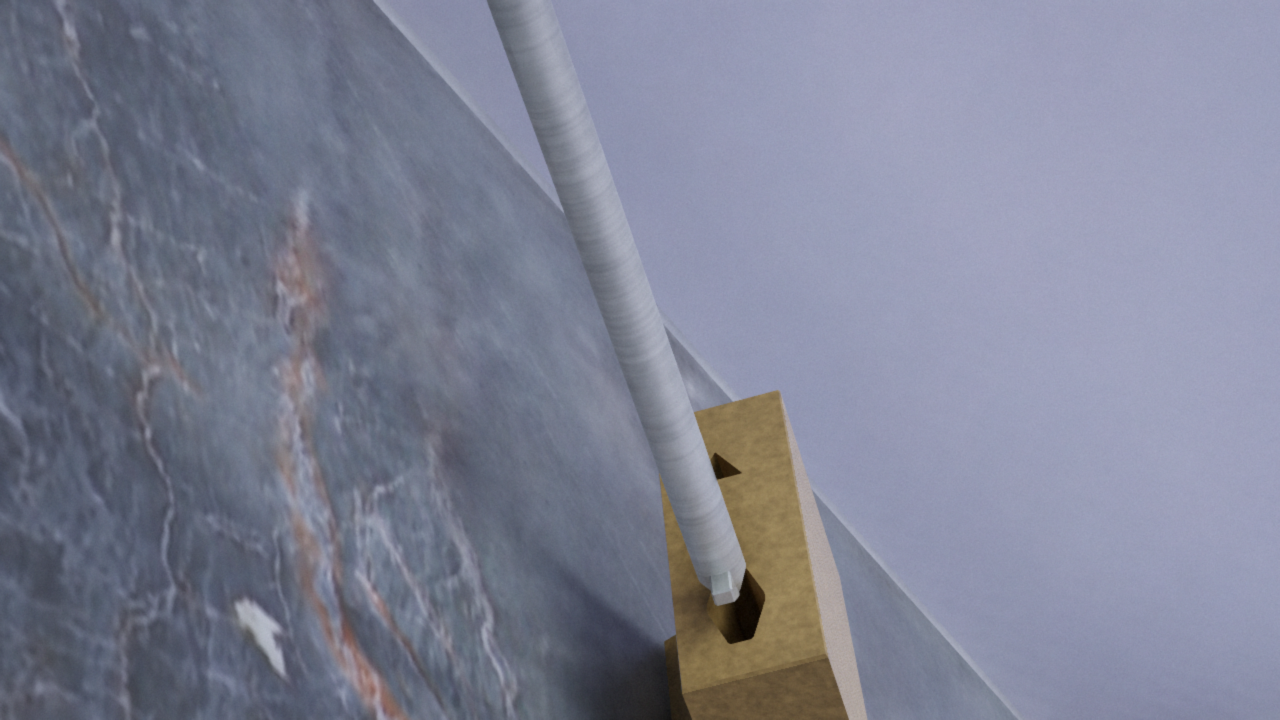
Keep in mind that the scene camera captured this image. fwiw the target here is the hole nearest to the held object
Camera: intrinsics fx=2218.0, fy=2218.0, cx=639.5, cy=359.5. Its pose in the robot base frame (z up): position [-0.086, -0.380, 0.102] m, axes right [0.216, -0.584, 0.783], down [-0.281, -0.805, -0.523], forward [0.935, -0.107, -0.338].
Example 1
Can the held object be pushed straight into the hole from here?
Yes. It's lined up and straight, so guide it straight in.
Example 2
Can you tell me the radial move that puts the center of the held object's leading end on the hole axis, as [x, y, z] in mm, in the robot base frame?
[-0.1, -0.2, 0.3]
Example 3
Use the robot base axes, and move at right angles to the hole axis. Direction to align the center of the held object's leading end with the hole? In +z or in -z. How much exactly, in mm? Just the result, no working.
+z, 0.3 mm
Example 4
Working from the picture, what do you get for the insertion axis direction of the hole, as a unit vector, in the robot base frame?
[0.40, -0.83, -0.38]
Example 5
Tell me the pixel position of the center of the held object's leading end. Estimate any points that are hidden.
[728, 590]
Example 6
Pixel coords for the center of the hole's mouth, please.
[735, 602]
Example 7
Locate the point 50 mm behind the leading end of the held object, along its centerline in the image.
[630, 314]
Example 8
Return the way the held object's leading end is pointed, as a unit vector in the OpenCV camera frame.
[0.27, 0.76, 0.58]
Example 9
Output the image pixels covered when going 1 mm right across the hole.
7.1
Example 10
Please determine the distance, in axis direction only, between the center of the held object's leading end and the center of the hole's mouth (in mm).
2.5 mm
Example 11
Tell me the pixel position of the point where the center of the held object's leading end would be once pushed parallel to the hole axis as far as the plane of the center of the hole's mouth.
[733, 602]
